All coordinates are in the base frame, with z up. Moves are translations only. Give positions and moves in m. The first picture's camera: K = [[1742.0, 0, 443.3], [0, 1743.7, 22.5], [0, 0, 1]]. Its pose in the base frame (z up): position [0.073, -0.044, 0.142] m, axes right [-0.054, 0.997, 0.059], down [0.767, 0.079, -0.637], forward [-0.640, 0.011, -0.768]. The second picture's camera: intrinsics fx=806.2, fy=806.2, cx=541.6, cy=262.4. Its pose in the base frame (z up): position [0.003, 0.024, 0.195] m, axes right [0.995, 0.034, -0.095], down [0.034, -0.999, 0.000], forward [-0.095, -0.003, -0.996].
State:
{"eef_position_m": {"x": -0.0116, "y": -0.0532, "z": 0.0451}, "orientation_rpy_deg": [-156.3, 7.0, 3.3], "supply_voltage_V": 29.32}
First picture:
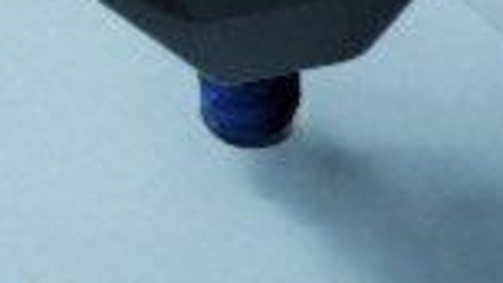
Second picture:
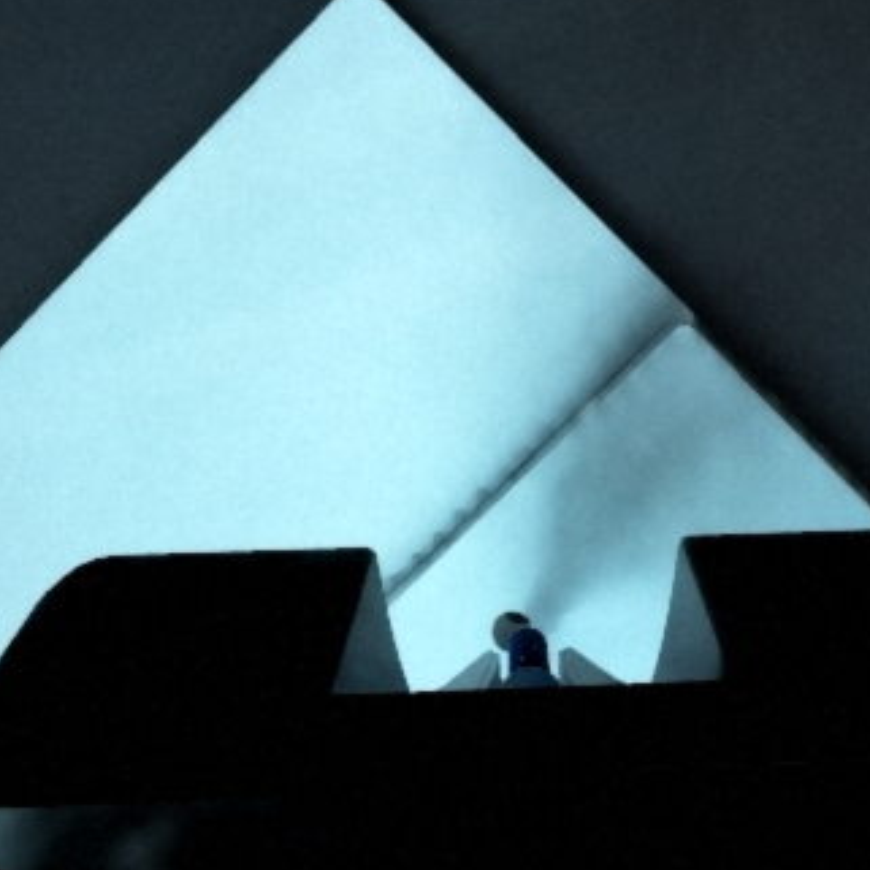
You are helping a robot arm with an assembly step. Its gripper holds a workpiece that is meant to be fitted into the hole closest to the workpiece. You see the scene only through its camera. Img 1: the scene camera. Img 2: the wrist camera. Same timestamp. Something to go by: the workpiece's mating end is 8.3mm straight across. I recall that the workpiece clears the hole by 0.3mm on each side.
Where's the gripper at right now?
{"x": -0.0116, "y": -0.0532, "z": 0.0451}

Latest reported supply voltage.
29.32 V

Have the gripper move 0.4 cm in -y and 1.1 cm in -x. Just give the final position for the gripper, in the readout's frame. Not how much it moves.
{"x": -0.0226, "y": -0.0572, "z": 0.0451}

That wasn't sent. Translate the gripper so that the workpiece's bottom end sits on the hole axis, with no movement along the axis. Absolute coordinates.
{"x": -0.0157, "y": -0.0536, "z": 0.0451}
